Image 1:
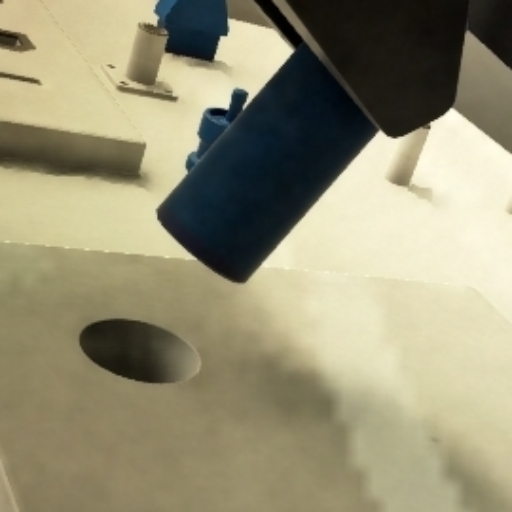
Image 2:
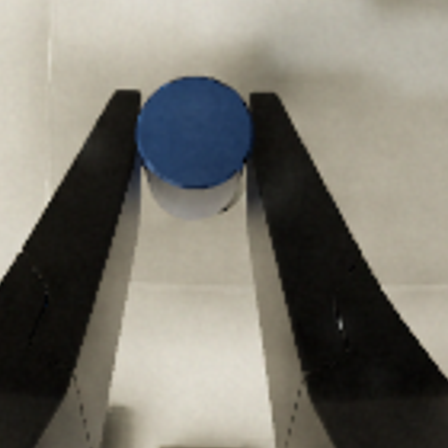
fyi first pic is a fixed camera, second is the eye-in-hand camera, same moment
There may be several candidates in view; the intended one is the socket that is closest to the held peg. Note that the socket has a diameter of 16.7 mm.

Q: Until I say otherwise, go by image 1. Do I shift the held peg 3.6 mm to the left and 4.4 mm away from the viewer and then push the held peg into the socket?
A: Not yet. That move goes the wrong way. Swing the held peg's rear end 23° to the left and 12° toward the viewer, pivoting on its leading end. Move the held peg 3.6 mm to the left and 4.4 mm toward the viewer. Then push it straight in.
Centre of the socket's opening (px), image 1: (141, 349)
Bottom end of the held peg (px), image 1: (199, 248)
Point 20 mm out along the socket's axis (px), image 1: (178, 226)
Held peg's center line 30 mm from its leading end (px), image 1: (338, 90)
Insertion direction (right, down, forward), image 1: [-0.37, 0.86, 0.36]
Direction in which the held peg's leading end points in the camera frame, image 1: [-0.67, 0.74, 0.04]
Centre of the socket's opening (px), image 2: (204, 176)
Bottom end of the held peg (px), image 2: (192, 177)
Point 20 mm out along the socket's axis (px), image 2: (205, 211)
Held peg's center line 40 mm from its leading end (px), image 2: (194, 142)
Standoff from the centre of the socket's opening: 15.8 mm
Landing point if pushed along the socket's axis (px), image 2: (193, 151)
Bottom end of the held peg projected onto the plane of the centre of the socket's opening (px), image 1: (170, 342)
